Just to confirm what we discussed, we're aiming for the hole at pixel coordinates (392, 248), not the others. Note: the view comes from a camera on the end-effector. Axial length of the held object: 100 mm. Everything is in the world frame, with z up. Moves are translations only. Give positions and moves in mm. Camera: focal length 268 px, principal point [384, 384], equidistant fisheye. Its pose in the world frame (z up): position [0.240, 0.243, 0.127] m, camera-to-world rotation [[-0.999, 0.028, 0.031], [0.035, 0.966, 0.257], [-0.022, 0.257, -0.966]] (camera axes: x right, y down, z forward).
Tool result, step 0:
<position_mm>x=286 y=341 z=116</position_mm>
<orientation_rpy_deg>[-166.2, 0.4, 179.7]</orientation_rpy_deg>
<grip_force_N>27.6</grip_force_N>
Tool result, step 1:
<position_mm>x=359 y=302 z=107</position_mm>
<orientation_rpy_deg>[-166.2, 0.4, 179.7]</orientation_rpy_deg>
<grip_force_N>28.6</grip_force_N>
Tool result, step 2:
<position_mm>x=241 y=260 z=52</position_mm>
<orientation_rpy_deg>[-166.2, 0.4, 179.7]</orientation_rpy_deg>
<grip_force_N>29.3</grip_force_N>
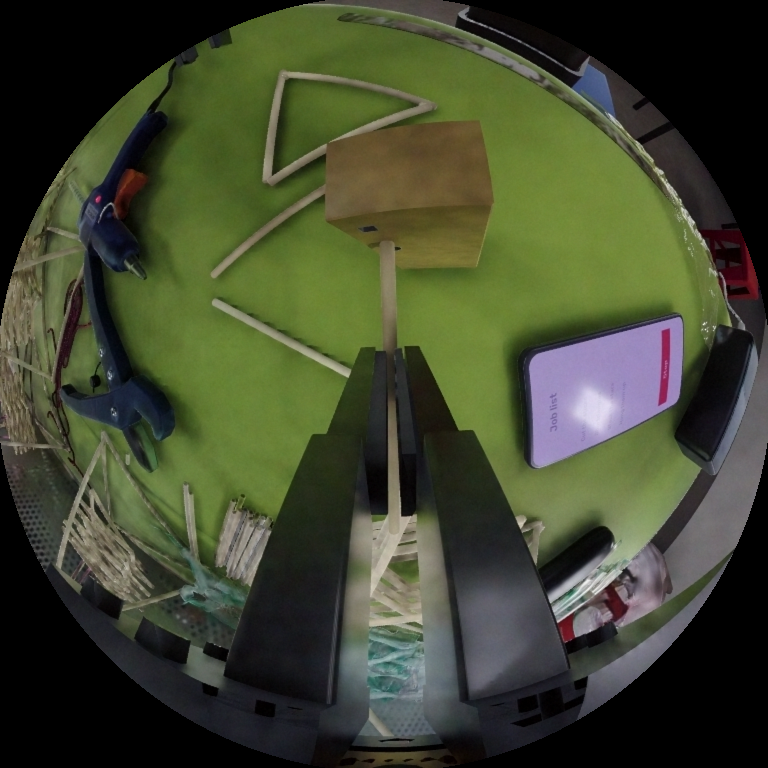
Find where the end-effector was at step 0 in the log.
x=286 y=341 z=116
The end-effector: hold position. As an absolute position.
x=241 y=260 z=52
